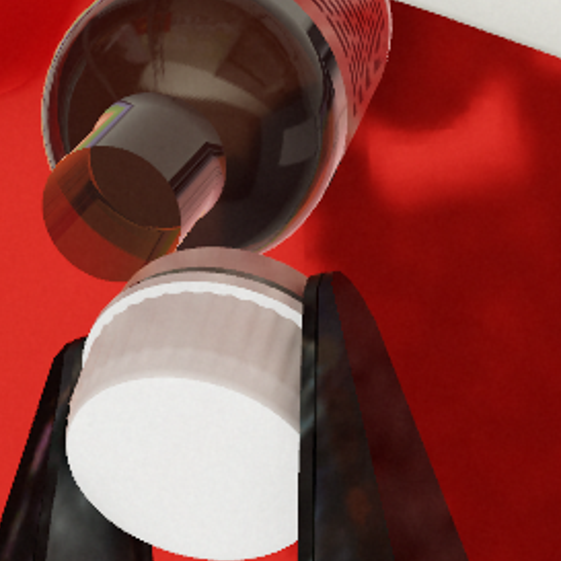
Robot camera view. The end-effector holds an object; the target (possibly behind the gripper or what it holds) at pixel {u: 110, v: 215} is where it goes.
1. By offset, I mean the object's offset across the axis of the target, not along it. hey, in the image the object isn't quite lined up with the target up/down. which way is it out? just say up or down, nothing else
down

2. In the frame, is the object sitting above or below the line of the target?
Below

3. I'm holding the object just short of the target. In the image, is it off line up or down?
down

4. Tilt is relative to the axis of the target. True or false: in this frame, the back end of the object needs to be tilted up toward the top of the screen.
True

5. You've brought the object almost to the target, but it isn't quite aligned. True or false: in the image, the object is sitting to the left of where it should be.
False
